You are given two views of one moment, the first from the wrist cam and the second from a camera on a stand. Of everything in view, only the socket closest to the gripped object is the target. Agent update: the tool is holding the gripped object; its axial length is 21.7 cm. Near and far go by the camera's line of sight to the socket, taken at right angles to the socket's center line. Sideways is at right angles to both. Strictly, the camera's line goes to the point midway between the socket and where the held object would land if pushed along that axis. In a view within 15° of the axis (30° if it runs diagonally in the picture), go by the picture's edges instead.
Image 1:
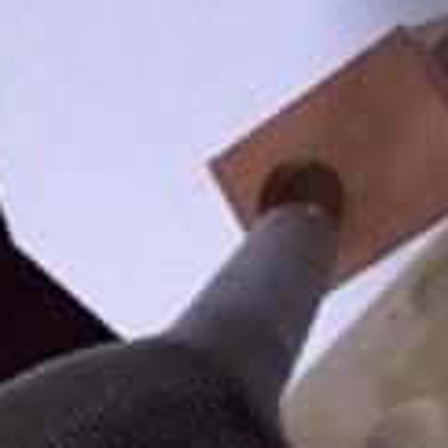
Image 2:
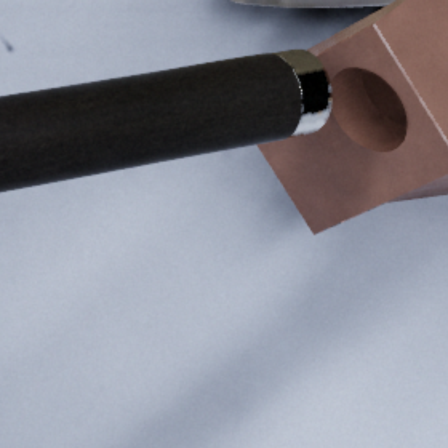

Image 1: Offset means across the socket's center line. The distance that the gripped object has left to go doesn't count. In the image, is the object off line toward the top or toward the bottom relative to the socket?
Toward the bottom

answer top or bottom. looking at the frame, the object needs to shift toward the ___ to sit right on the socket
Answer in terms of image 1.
top

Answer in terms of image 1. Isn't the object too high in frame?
No

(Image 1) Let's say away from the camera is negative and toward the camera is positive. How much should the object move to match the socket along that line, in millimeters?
-7.0 mm

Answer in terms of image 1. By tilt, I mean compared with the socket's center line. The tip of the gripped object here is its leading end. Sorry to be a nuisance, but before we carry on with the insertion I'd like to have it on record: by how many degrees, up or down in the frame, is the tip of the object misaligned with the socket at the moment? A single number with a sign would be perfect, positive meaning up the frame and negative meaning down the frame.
+11.7°

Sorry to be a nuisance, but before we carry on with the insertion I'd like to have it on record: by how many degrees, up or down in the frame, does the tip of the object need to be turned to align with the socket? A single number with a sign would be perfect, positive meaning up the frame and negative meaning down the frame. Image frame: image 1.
-11.7°

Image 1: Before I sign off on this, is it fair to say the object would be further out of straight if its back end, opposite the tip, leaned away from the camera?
No

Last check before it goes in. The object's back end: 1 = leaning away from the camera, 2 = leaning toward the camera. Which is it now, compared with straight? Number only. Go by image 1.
2
